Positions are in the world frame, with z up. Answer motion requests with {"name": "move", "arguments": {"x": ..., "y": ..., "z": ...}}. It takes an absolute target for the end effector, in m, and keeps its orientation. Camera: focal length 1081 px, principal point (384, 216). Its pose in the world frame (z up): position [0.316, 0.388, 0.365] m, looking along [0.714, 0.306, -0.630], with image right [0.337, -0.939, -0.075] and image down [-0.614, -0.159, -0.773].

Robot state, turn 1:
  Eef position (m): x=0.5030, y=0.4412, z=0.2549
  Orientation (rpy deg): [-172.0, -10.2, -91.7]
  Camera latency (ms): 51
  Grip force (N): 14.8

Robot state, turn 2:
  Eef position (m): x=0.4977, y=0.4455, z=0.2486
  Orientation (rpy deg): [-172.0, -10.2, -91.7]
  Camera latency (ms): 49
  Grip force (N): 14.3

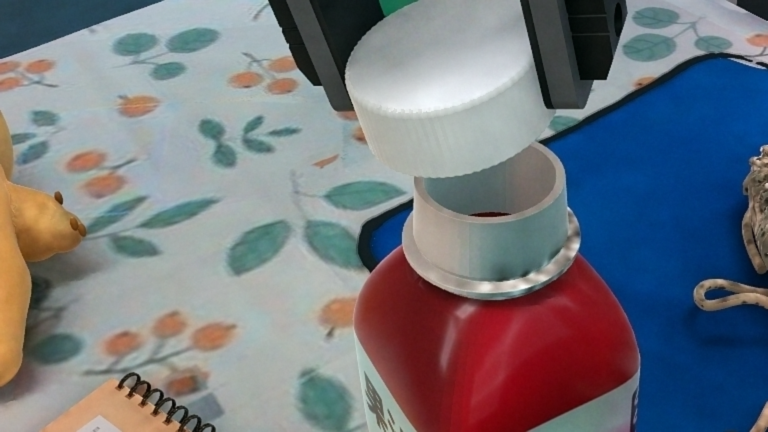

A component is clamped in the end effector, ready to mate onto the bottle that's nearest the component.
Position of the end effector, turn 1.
x=0.5030, y=0.4412, z=0.2549

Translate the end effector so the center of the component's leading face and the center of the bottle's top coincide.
{"name": "move", "arguments": {"x": 0.5029, "y": 0.4414, "z": 0.2291}}

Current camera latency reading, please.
49 ms
